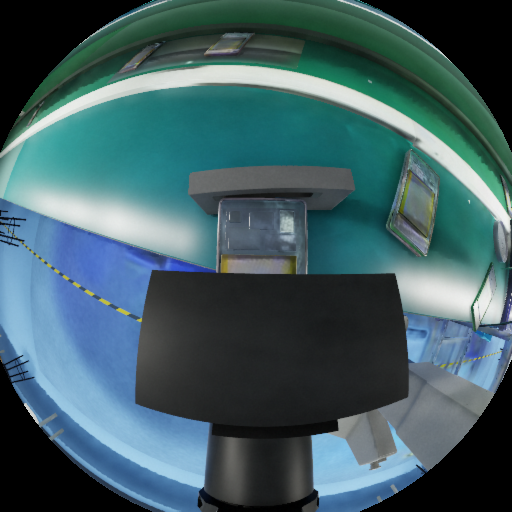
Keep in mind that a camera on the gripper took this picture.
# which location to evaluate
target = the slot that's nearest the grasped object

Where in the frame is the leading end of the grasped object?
(263, 198)
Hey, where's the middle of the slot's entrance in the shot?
(268, 195)
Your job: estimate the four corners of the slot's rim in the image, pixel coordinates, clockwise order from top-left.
(222, 196), (313, 192), (310, 197), (224, 200)
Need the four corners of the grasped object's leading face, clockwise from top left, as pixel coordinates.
(221, 197), (305, 199), (303, 201), (222, 199)
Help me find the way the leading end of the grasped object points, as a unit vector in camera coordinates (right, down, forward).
[0.02, -1.00, 0.03]
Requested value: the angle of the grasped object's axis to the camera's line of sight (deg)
70.9
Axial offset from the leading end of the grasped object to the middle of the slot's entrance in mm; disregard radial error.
2.9 mm
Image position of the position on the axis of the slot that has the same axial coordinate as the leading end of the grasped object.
(268, 198)
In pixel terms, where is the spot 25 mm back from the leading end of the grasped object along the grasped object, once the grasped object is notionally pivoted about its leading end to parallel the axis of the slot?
(264, 224)
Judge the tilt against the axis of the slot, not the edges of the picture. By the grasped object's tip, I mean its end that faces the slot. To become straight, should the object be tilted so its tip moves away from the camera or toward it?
It should be tilted so its tip moves away from the camera.
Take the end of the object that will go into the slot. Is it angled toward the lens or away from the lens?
Toward the lens
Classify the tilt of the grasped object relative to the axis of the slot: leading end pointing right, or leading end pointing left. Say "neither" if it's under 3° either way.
Right
